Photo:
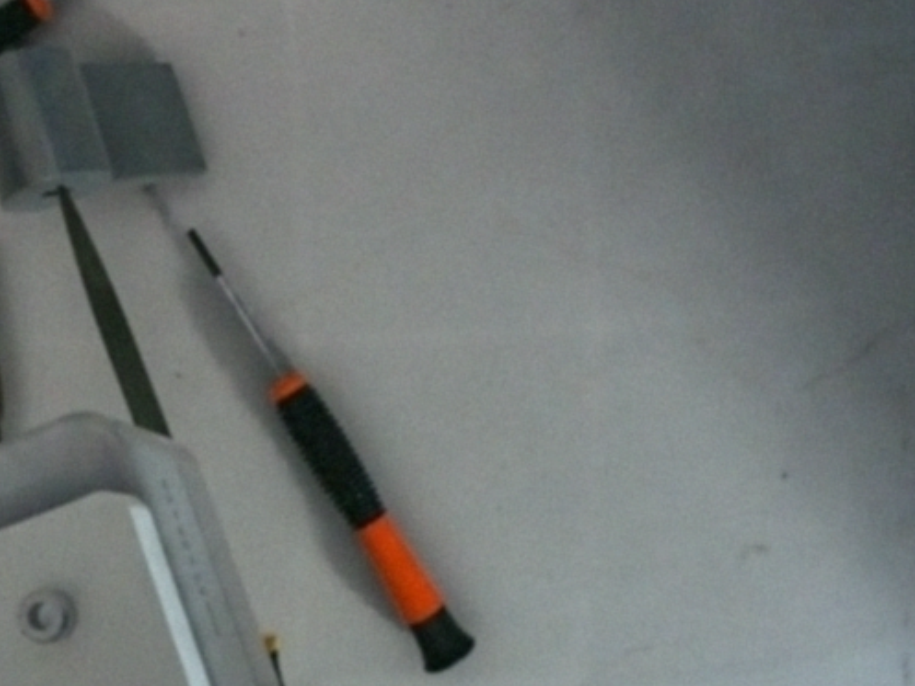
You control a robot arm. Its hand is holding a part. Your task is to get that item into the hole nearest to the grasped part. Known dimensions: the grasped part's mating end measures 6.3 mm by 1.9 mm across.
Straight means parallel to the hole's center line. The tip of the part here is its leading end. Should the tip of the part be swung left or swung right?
It should be swung right.

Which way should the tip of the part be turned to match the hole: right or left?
Right

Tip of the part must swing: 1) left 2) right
2

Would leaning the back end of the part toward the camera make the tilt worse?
Yes

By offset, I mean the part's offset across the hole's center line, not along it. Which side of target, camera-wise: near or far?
Near.

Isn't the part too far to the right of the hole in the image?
Yes

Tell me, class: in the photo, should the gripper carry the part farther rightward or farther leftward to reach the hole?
It should carry it farther leftward.

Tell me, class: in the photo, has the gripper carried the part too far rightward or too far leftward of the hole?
It has carried it too far rightward.
